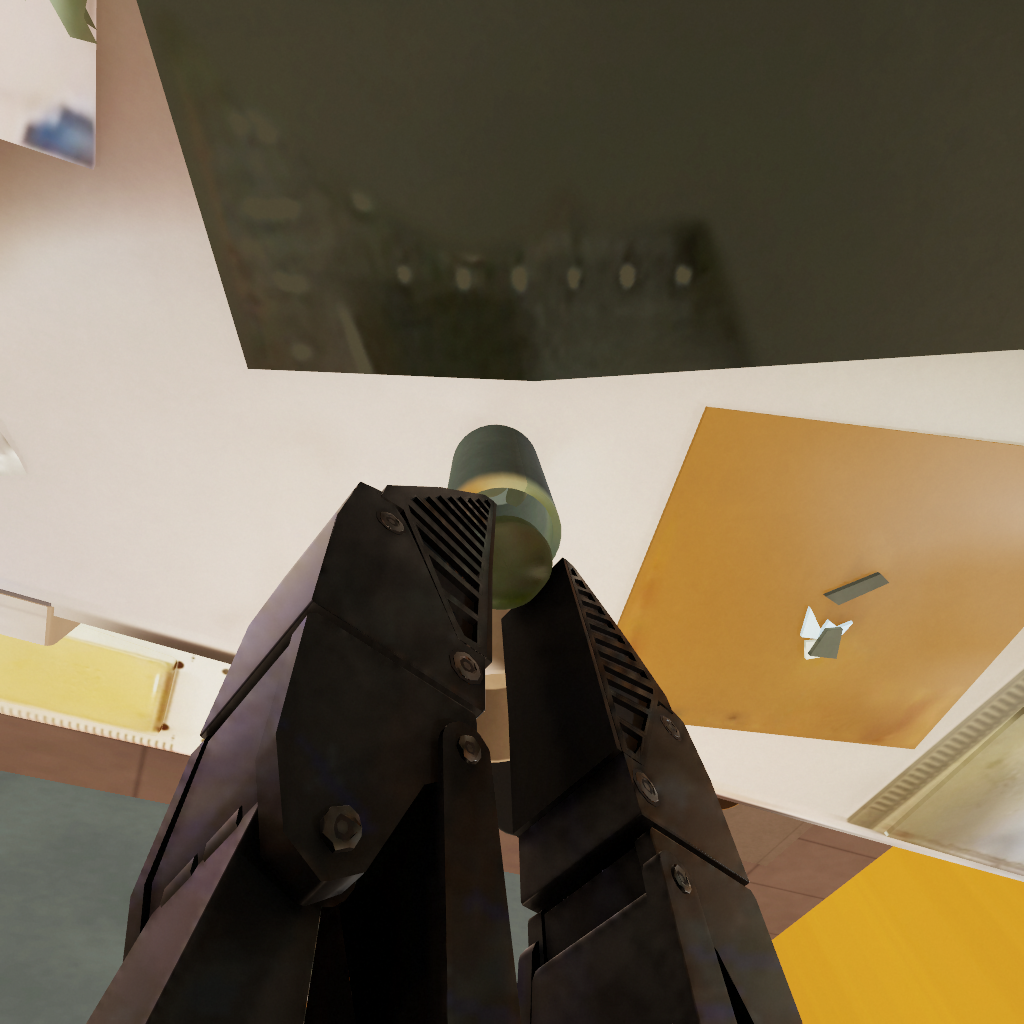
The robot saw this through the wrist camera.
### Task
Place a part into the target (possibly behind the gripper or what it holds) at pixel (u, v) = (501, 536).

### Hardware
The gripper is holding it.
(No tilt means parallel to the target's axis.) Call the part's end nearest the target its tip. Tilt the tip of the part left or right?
Right

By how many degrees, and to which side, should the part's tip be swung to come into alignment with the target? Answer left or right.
10 degrees, right

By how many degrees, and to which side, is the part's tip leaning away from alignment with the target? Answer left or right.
10 degrees, left

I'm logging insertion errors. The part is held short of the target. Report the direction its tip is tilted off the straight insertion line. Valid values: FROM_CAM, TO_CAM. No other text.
FROM_CAM

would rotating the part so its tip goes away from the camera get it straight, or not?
no
